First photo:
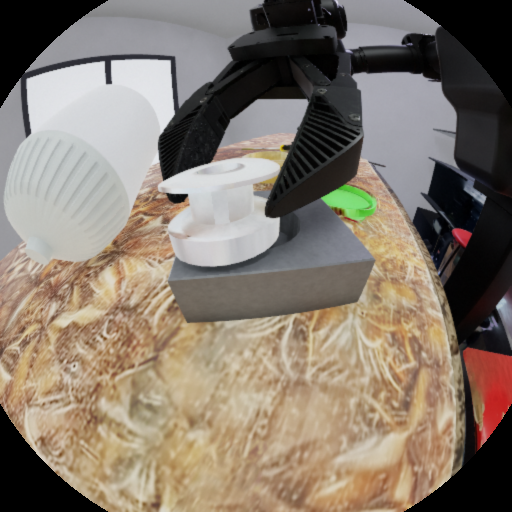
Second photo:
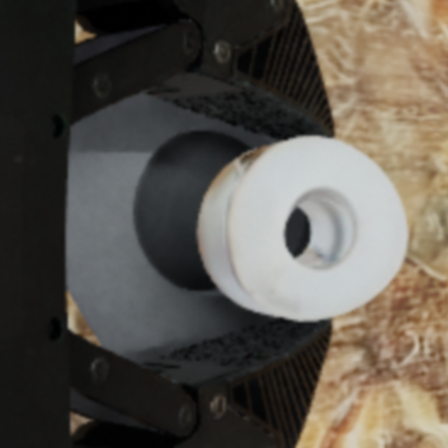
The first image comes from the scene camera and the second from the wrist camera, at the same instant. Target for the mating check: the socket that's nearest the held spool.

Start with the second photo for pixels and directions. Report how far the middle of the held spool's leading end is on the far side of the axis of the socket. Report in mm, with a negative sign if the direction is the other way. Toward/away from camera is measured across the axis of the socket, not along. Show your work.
The second photo: leading end at (283, 232), socket at (222, 212)
The first photo: leading end at (224, 230), socket at (252, 222)
Let g be the gap along the axis, d the offset away from the second photo's camera, and s the offset downward in the second photo
s ≈ 6.5 mm
In the second photo it looks 18.4 mm out along the axis: 0.26 g + 0.96 d - 0.06 s = 18.4
In the first photo it looks -3.1 mm out along the axis: 0.88 g - 0.43 d + 0.21 s = -3.1
Solving: g = 4.0 mm, d = 18.5 mm
Answer: 18.5
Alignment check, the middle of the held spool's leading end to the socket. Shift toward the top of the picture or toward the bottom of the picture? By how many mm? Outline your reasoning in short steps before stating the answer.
Leading end at (283, 232), socket at (222, 212)
Gap along the axis ≈ 4.0 mm
Pushed straight in, it lands at (278, 232)
Its miss has a component of 21.5 px toward the bottom of the picture
Scale that way ≈ 3.31 px/mm
Offset = 21.5 / 3.31 = 6.5 mm
Answer: Up, 6.5 mm
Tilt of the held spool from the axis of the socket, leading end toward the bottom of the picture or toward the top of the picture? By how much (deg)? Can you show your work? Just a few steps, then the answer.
Leading end at (283, 232)
30 mm back along its center line: (320, 233)
If it were straight, that would be at (321, 233)
The difference has a component of 0.5 px toward the top of the picture
At about 3.76 px/mm, that's 0.5 / 3.76 = 0.1 mm
Its back end leans asin(0.1 / 30) = 0° that way
Answer: 0°
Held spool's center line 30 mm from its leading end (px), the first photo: (216, 170)
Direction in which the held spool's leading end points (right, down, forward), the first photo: [0.03, 0.79, 0.61]
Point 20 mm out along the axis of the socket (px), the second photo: (240, 210)
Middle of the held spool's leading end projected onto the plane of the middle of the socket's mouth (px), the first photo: (225, 237)
